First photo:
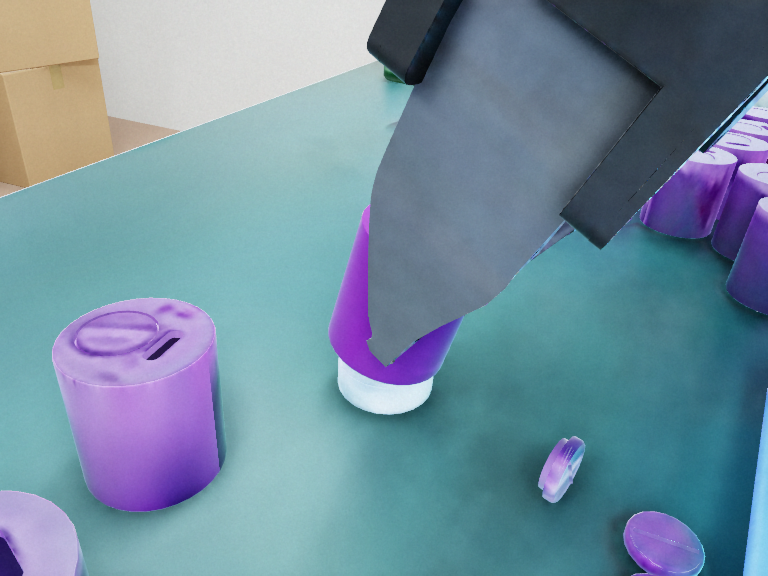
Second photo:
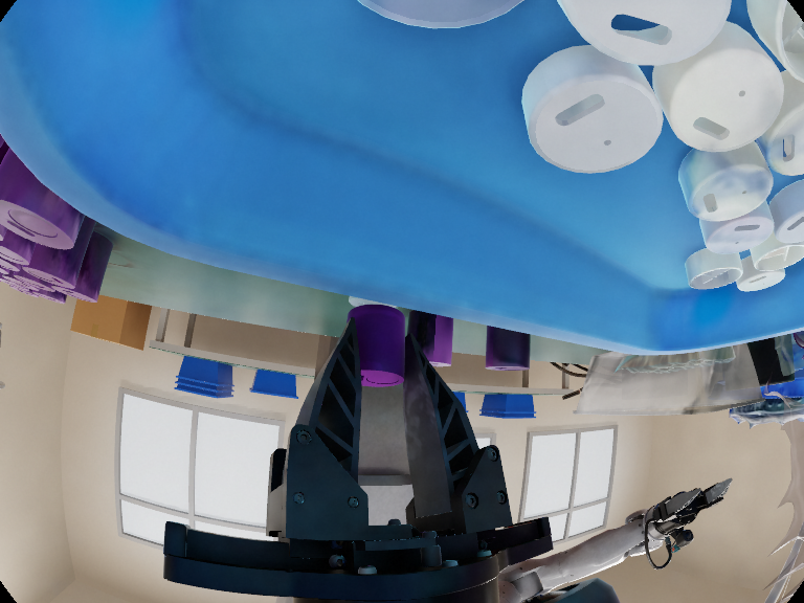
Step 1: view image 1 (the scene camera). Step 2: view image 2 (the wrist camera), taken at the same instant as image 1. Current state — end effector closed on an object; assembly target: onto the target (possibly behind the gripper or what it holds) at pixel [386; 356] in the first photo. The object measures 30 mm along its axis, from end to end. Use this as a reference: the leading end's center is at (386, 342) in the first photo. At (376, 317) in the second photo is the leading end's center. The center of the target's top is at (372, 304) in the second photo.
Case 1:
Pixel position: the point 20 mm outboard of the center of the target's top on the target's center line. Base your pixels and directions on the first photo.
(392, 284)
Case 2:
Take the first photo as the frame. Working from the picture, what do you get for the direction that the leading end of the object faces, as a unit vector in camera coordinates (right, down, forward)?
[-0.28, 0.78, 0.56]
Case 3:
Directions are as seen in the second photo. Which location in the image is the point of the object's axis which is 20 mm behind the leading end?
(374, 357)
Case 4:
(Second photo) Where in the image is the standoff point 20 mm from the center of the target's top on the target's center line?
(368, 346)
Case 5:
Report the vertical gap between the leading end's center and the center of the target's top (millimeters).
6.0
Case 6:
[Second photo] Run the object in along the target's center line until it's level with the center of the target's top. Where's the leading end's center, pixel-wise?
(377, 305)
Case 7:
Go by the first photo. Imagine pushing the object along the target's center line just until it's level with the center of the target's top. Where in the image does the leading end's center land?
(384, 362)
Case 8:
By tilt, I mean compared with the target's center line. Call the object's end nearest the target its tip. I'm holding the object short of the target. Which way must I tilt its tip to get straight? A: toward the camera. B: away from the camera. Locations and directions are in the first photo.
A
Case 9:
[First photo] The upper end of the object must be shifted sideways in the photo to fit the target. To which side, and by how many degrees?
Left, 13°
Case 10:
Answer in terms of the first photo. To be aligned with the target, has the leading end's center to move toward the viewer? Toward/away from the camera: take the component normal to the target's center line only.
No
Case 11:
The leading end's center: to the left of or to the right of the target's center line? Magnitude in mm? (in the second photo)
2.4 mm right
